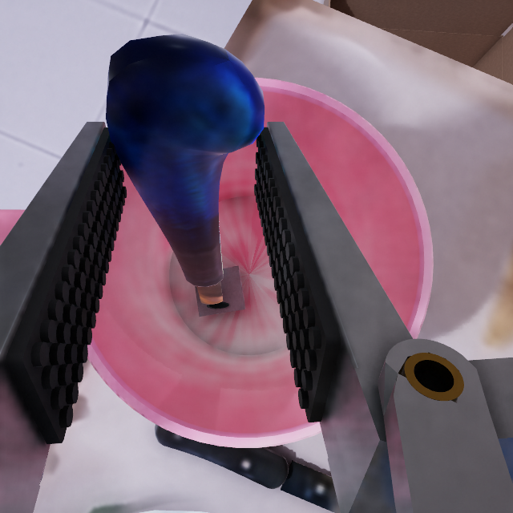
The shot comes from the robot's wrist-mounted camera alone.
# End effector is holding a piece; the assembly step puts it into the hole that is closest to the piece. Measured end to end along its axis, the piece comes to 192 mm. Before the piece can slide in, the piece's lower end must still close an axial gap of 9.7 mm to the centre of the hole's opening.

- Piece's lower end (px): (212, 303)
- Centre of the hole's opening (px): (217, 305)
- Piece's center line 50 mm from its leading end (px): (206, 277)
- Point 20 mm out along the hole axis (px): (215, 305)
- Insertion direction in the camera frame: [-0.01, 0.10, 0.99]
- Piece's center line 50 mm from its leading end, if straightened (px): (203, 303)
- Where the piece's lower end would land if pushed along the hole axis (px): (213, 302)
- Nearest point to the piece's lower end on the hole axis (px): (216, 305)

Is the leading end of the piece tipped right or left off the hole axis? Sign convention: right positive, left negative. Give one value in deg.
-1

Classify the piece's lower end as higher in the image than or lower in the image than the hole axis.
Higher

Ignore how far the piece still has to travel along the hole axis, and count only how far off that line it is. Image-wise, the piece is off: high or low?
High

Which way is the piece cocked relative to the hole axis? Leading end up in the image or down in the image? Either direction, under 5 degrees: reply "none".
Down

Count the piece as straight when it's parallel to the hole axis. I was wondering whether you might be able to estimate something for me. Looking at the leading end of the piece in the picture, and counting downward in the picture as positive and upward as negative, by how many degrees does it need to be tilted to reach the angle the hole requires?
-15°
